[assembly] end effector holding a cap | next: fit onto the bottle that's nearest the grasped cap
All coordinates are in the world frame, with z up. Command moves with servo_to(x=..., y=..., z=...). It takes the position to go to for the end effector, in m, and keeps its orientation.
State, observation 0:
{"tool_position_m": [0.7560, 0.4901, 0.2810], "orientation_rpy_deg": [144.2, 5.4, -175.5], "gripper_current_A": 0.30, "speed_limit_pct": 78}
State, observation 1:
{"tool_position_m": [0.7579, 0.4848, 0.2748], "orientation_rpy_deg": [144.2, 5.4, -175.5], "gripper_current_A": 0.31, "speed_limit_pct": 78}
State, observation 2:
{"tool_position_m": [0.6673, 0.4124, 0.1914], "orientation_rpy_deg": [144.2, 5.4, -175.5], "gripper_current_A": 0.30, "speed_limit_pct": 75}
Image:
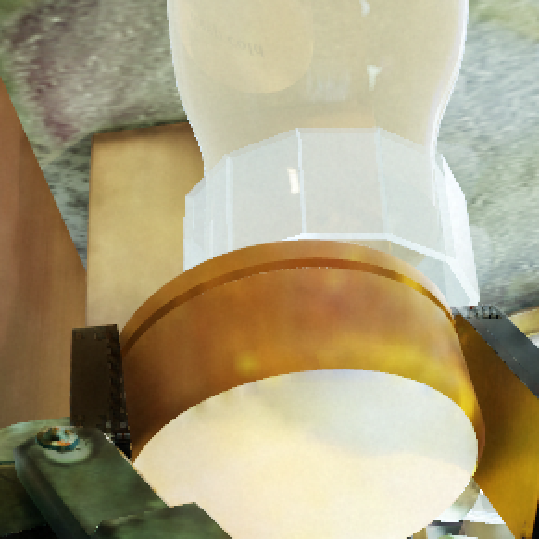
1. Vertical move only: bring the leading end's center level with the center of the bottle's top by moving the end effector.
servo_to(x=0.6673, y=0.4124, z=0.1817)
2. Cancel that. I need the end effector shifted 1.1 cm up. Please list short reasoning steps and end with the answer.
Now at [0.6673, 0.4124, 0.1914]
Move by [0.0000, 0.0000, 0.0110]
x: 0.6673 + 0.0000 = 0.6673
y: 0.4124 + 0.0000 = 0.4124
z: 0.1914 + 0.0110 = 0.2024
Final answer: servo_to(x=0.6673, y=0.4124, z=0.2024)
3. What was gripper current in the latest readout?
0.30 A
